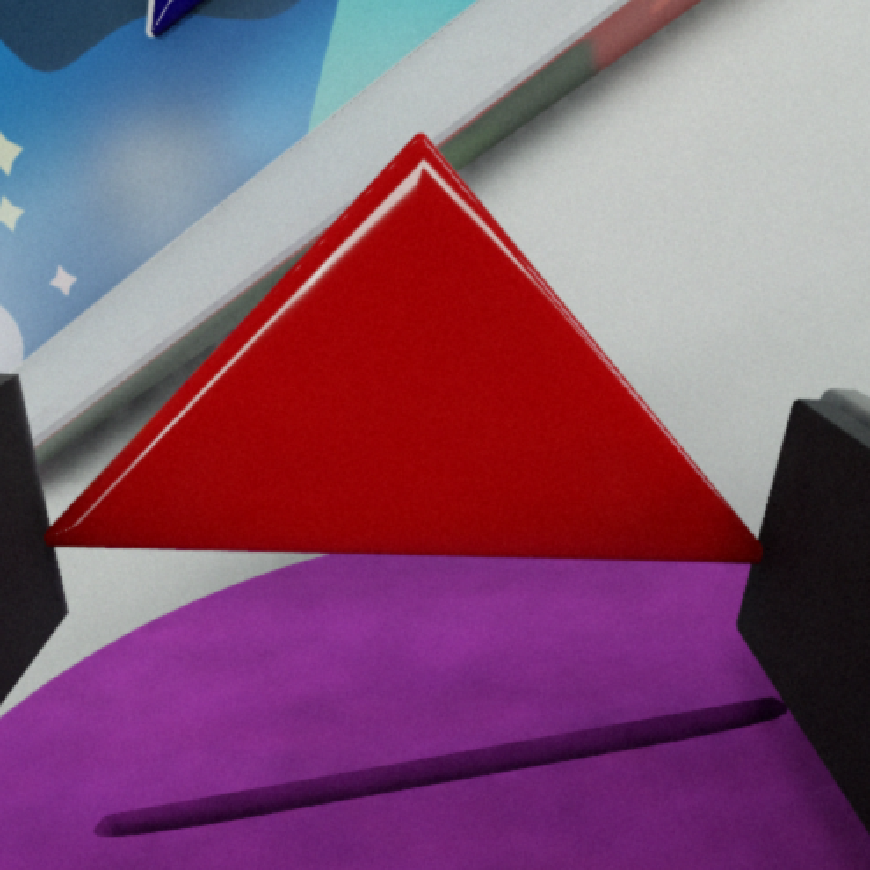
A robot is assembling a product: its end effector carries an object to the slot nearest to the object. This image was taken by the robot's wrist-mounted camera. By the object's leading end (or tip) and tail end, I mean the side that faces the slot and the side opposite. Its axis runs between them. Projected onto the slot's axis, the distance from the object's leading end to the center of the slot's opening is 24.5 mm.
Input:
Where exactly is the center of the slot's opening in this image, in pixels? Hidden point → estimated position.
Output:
(440, 769)
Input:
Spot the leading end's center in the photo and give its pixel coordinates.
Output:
(410, 554)
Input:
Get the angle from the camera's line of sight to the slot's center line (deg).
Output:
51.0
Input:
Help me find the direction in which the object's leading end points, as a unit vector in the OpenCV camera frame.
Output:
[-0.03, 0.94, 0.35]
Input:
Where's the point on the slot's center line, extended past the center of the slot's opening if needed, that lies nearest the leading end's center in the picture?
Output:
(407, 588)
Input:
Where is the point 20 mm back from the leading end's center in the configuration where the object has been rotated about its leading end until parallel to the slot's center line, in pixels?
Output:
(378, 378)
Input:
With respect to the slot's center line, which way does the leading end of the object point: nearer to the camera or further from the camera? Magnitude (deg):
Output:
8.9° nearer
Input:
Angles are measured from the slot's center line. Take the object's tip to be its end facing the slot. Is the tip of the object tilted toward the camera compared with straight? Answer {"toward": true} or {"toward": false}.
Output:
{"toward": true}
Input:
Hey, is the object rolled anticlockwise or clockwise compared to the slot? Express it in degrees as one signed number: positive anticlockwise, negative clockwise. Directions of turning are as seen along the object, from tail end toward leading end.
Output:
-3.2
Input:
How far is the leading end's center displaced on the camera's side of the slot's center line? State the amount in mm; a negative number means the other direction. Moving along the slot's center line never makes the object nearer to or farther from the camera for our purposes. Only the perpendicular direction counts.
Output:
-8.2
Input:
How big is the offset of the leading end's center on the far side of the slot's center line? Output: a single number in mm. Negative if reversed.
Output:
8.2
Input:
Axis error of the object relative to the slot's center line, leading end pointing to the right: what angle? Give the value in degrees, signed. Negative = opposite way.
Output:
-11.4
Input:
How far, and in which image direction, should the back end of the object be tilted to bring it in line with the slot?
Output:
11.4° to the left
